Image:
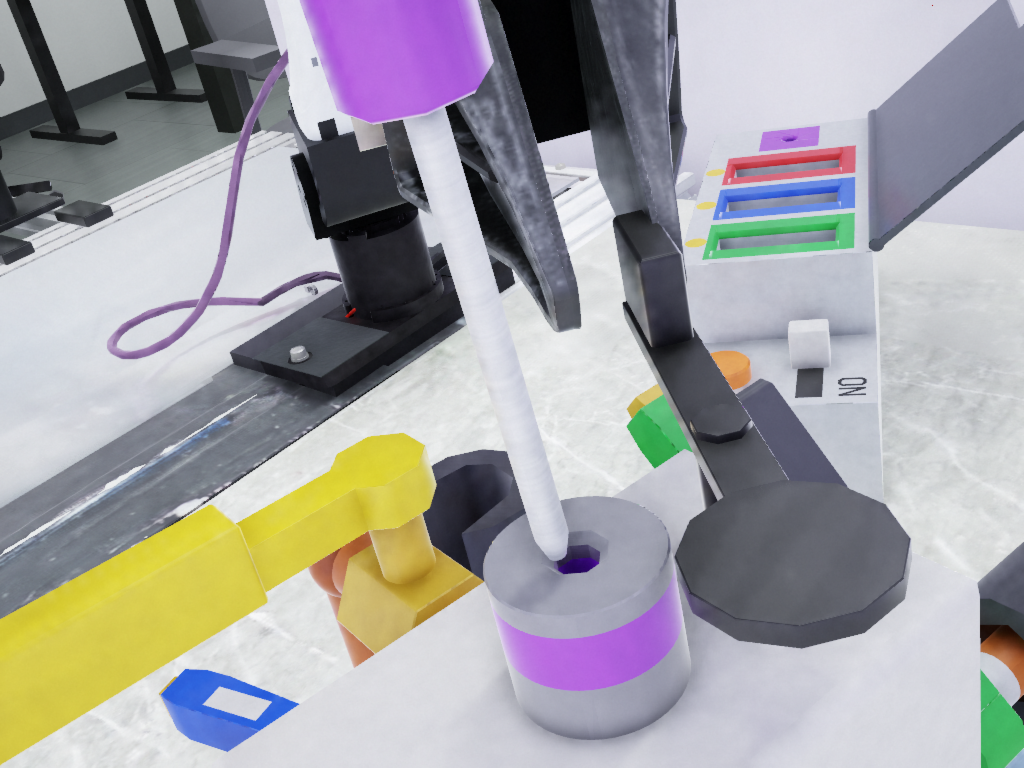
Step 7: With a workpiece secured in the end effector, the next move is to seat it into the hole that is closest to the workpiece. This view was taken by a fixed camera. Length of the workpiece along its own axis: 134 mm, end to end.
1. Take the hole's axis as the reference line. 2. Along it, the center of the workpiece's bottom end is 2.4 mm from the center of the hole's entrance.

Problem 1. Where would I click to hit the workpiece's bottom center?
(557, 555)

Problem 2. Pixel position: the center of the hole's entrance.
(575, 552)

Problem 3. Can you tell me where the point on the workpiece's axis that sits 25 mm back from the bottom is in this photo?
(515, 416)

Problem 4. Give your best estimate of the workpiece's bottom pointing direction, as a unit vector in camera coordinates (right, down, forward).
[0.25, 0.82, 0.52]

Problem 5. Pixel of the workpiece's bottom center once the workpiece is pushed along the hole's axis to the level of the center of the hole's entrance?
(560, 568)

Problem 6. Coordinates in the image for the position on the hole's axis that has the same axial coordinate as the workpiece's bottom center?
(572, 539)

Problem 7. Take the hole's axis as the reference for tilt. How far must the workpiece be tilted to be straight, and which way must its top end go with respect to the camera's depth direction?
2 degrees, top end away from the camera

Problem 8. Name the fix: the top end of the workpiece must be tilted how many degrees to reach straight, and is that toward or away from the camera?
2 degrees away from the camera

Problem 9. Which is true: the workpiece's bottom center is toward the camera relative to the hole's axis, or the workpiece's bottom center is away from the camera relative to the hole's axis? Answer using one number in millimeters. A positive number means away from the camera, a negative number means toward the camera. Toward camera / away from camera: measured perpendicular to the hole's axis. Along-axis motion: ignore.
-3.0

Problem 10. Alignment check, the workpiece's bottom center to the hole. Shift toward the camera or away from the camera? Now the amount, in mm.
3.0 mm away
